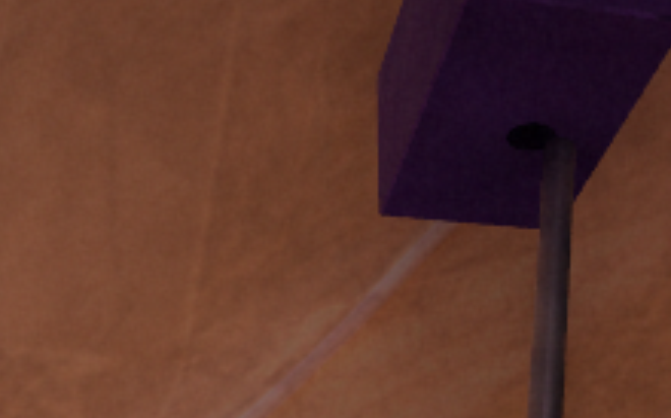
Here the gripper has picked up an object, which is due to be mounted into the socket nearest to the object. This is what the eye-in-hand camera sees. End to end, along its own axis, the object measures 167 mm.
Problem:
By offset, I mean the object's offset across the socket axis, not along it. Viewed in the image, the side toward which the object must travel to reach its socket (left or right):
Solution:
Left

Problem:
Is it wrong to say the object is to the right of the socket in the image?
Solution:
No

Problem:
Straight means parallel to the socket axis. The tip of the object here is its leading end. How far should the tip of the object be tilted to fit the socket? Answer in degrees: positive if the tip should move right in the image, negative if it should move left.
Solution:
-7°

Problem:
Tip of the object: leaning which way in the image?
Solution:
Right
